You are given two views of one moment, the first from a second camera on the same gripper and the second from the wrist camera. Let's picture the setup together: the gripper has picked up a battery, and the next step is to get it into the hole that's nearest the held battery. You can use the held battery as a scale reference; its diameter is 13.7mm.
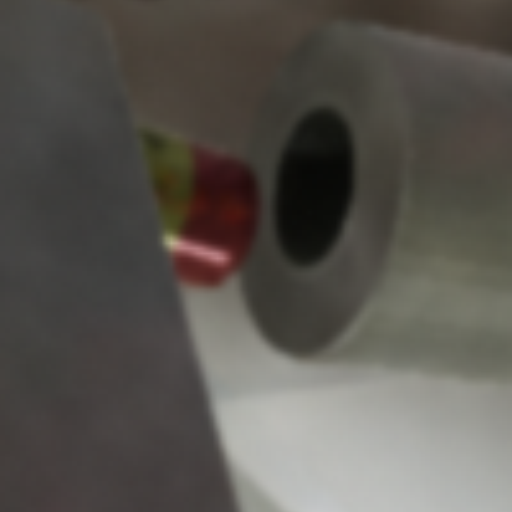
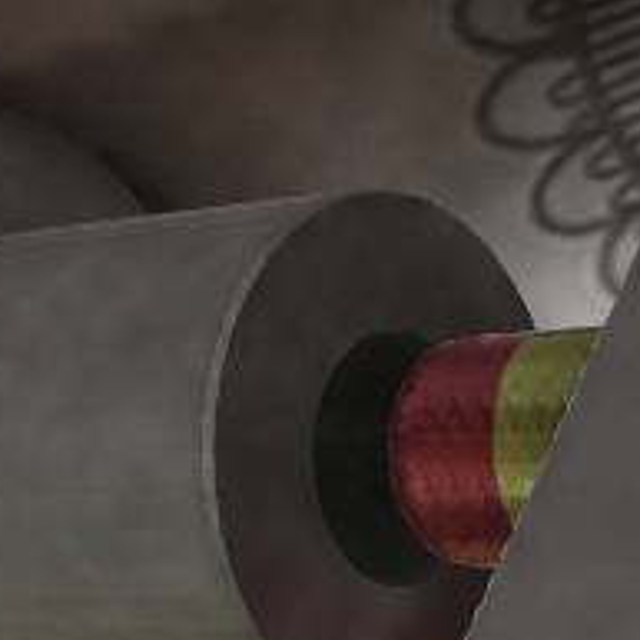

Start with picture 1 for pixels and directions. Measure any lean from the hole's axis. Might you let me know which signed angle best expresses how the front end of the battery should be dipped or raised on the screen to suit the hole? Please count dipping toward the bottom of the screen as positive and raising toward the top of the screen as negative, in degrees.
-6°
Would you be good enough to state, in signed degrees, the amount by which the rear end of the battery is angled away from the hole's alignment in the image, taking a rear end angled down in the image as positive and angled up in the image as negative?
-6°
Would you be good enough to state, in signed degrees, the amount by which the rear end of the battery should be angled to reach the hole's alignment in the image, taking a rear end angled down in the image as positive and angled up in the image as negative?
+6°
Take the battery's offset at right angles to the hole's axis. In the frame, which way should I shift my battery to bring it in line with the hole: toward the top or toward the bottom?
top
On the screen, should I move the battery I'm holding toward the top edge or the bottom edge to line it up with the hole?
top
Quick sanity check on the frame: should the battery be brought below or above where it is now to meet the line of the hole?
Above
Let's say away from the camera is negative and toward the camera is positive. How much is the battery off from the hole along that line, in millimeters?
-1 mm
